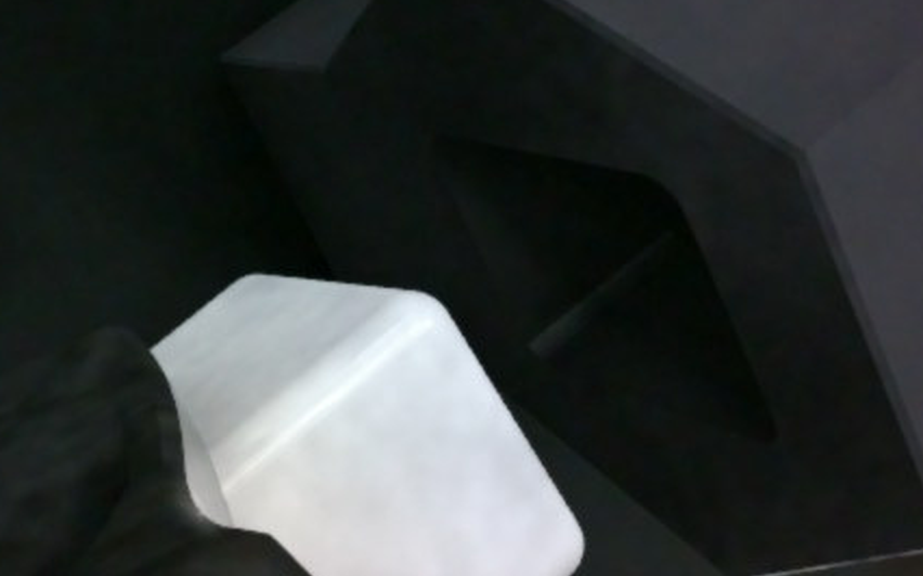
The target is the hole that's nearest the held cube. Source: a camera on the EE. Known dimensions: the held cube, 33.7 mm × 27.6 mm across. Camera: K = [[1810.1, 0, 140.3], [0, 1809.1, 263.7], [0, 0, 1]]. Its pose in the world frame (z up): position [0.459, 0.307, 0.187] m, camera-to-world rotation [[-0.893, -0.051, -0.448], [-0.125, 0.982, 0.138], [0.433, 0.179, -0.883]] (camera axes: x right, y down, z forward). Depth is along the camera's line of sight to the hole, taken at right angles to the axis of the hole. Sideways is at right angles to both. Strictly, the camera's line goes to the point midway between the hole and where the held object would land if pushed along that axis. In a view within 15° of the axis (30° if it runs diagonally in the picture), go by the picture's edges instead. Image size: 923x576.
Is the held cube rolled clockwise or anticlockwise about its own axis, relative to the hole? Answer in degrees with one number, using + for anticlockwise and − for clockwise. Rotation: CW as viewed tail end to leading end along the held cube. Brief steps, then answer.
Across its leading end, its midline runs from (339,271) to (493,514)
Matched to the hole, that would run from (351,273) to (479,509)
So it's rolled about 9° anticlockwise
Final answer: 9
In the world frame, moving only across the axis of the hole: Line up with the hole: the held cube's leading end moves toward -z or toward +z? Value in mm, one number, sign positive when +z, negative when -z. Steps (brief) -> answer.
Move toward the bottom of the picture ≈ 2.0 mm, along [-0.53, 0.65, 0.55]
Move further from the camera ≈ 5.6 mm, along [-0.34, 0.43, -0.84]
z: 2.0 × 0.55 + 5.6 × -0.84 = -3.6 mm
Final answer: -3.6
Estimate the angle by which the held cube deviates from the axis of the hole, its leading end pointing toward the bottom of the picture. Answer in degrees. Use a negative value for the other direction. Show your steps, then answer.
Leading end at (417,395)
10 mm back along its center line: (333,468)
If it were straight, that would be at (331,466)
The difference has a component of 2.7 px toward the bottom of the picture
At about 11.99 px/mm, that's 2.7 / 11.99 = 0.2 mm
Its tail end leans asin(0.2 / 10) = 1° that way, so its leading end points toward the top of the picture
Final answer: -1
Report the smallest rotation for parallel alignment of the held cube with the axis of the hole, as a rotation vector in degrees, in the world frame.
[-1, 1, -1]
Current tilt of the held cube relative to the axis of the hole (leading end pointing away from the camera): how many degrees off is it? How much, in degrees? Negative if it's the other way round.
1
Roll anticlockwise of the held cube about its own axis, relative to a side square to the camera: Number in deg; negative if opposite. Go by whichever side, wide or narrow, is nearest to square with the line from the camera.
-24
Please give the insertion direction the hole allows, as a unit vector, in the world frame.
[-0.78, -0.63, 0.00]
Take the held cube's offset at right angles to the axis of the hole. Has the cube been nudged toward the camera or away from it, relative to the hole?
Toward it
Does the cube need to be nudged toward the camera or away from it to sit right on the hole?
Away from it
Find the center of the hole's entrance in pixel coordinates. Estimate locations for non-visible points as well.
(593,282)
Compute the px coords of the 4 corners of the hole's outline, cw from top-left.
(421,130), (670,179), (788,453), (534,361)
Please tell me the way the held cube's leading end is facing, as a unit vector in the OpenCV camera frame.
[0.76, -0.59, 0.28]
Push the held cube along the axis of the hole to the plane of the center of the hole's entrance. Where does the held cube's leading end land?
(600,247)
